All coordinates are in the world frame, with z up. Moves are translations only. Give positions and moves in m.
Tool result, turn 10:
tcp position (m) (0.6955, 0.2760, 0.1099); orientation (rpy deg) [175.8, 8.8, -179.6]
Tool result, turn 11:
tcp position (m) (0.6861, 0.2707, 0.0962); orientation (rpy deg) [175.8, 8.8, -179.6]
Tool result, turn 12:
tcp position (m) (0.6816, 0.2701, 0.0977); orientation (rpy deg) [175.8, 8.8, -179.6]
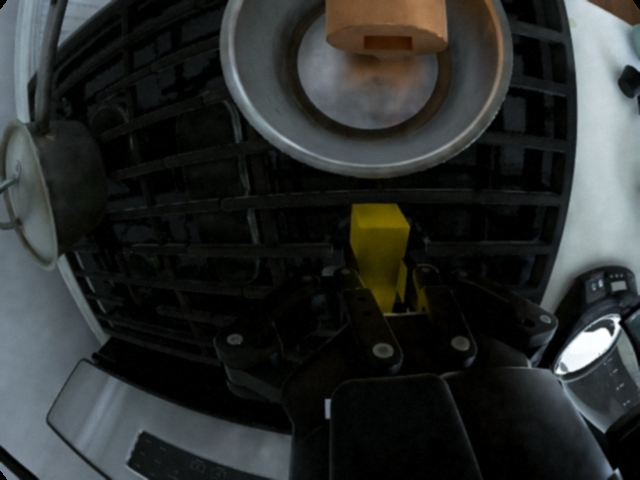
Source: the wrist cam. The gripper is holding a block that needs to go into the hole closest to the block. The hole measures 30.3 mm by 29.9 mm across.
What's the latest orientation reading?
[175.8, 8.8, -179.6]

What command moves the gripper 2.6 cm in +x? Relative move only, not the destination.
(0.0260, 0.0000, 0.0000)

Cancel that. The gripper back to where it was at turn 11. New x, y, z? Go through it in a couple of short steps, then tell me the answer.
Now at (0.6816, 0.2701, 0.0977)
Move by (0.0045, 0.0006, -0.0015)
x: 0.6816 + 0.0045 = 0.6861
y: 0.2701 + 0.0006 = 0.2707
z: 0.0977 - 0.0015 = 0.0962
=> (0.6861, 0.2707, 0.0962)
